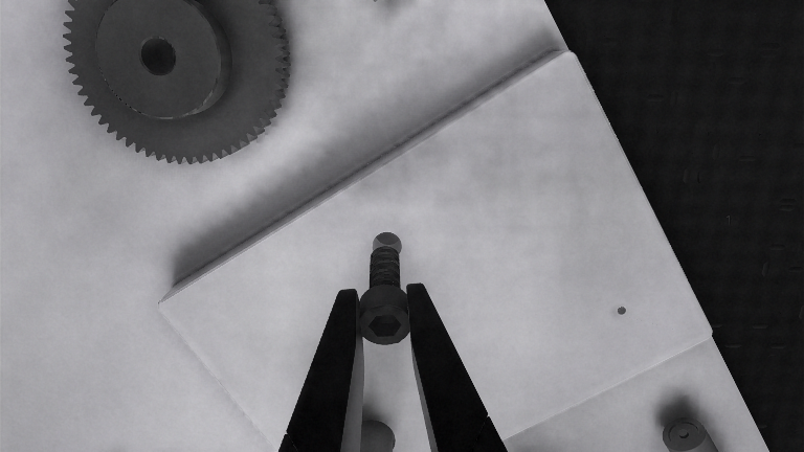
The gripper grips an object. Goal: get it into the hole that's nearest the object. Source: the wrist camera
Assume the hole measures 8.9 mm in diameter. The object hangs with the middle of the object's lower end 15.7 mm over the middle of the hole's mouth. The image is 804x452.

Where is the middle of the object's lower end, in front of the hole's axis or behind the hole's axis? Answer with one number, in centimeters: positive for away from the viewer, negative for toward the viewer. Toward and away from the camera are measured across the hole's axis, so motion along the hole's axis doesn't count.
-0.22

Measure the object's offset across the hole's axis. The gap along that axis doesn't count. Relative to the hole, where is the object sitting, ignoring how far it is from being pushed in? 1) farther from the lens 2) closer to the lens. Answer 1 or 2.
2

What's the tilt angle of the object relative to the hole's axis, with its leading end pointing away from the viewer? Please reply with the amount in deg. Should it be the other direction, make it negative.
-14

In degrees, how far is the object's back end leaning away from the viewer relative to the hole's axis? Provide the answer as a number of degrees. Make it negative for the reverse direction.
14

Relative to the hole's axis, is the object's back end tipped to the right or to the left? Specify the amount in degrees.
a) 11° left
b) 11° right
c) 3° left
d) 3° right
d

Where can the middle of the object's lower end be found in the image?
x=384, y=257

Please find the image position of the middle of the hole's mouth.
x=386, y=246

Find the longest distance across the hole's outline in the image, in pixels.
29 px

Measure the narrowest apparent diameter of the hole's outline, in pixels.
27 px

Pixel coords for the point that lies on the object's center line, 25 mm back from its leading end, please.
x=384, y=316

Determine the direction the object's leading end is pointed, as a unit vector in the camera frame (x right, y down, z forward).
[-0.03, -0.53, 0.85]

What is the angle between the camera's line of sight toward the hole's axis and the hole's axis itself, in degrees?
20°

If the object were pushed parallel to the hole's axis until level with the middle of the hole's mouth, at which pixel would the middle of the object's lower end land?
x=386, y=239

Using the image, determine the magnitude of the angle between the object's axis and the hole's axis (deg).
15°
